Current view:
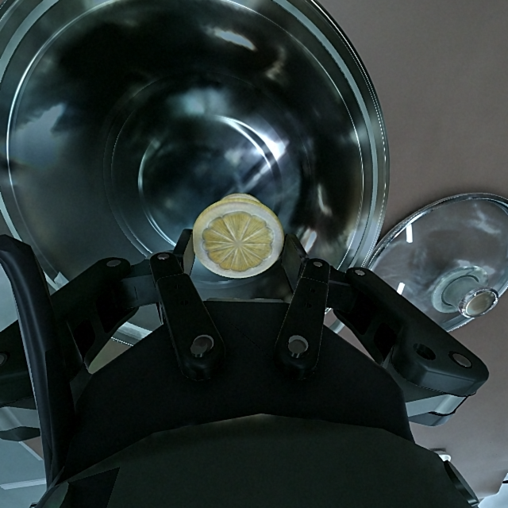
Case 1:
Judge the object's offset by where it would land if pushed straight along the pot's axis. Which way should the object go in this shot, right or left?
It should go left.

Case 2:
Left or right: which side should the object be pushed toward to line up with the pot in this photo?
left

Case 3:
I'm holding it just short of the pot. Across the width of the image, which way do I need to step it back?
To the left.

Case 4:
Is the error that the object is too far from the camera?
Yes

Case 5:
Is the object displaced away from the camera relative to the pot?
Yes

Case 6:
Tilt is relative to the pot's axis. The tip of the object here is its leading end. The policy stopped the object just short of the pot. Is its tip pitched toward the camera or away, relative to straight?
Its tip is pitched toward the camera.

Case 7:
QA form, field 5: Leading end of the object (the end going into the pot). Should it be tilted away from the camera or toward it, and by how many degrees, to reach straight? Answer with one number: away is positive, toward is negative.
9°

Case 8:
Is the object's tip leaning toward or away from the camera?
It's leaning toward the camera.
